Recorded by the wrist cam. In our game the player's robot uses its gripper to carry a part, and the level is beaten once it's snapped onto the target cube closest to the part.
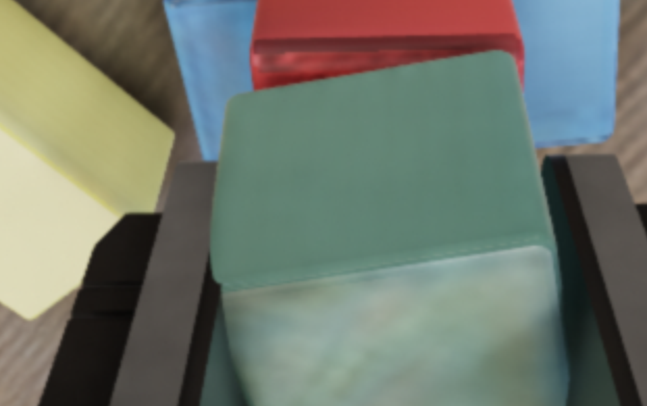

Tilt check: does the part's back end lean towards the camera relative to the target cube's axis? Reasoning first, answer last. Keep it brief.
If it were straight, the part would be seen about 36° from end-on
It's seen about 40° from end-on
Its back end leans 40 - 36 = 4° away from the camera, so its leading end points towards the camera
Answer: No
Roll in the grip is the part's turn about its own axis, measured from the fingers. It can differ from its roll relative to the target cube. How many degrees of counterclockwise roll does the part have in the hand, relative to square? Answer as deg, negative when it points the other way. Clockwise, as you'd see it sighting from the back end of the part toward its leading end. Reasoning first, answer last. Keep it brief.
Across its leading end, its midline runs from (258, 196) to (530, 153)
Square in the fingers, that would run from (254, 177) to (530, 172)
So it's rolled about 10° counterclockwise
Answer: 10
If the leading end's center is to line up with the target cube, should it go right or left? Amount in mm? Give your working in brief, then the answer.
Leading end at (392, 175), target cube at (391, 166)
Gap along the axis ≈ 1.3 mm
Pushed straight on, it lands at (392, 168)
Its miss has a component of 0.7 px right
Scale that way ≈ 8.93 px/mm
Offset = 0.7 / 8.93 = 0.1 mm
Answer: Left, 0.1 mm
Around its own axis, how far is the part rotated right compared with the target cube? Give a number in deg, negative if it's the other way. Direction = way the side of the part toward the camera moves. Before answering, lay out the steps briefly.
Across its leading end, its midline runs from (258, 196) to (530, 153)
Matched to the target cube, that would run from (254, 178) to (530, 171)
So it's rolled about 10° left
Answer: -10
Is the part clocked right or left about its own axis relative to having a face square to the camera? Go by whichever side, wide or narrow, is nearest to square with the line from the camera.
Left
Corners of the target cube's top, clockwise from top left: (247, 58), (531, 51), (517, 259), (270, 266)
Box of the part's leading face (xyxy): [221, 41, 542, 286]
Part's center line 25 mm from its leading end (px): (399, 346)
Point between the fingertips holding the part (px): (397, 267)
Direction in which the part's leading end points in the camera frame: [-0.03, -0.64, 0.77]
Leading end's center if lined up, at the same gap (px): (392, 173)
